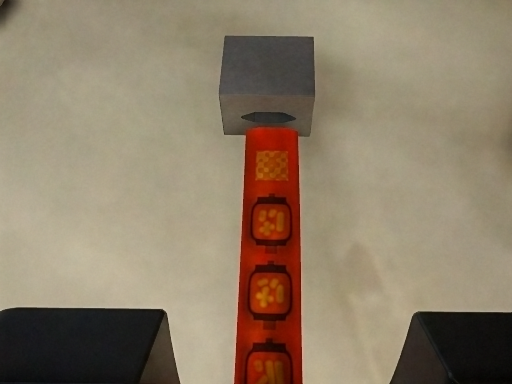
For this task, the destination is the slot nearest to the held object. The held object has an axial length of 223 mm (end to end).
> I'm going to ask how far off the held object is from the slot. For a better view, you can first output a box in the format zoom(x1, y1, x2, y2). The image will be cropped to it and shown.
zoom(120, 70, 390, 340)
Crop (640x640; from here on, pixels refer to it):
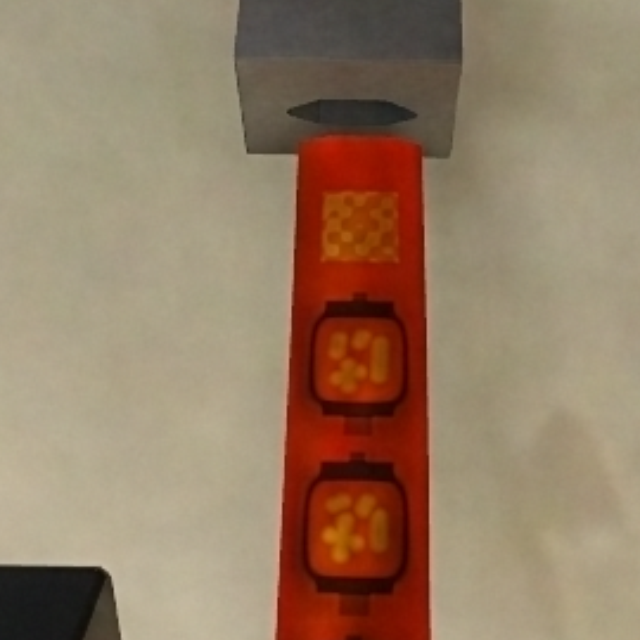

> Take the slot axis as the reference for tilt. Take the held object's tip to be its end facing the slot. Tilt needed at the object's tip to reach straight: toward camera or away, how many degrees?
Away, 2.9°

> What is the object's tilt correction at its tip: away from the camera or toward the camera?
The tip needs 2.9° away from the camera.

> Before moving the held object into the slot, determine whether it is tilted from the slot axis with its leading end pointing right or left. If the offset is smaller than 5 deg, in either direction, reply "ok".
ok

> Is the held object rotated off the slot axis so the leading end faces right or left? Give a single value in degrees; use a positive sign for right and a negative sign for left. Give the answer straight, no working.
-0.9

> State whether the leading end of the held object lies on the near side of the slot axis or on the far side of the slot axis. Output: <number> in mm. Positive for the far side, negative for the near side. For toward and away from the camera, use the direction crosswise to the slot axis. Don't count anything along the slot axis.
-0.3

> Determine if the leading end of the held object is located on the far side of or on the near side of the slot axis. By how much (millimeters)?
Near side, 0.3 mm
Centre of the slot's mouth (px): x=352, y=112
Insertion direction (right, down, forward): [0.04, -0.87, 0.50]
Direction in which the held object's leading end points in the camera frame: [0.03, -0.89, 0.45]
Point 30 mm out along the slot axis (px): x=347, y=252
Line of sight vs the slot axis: 51.3 deg
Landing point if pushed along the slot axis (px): x=361, y=111
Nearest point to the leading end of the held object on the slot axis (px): x=351, y=143
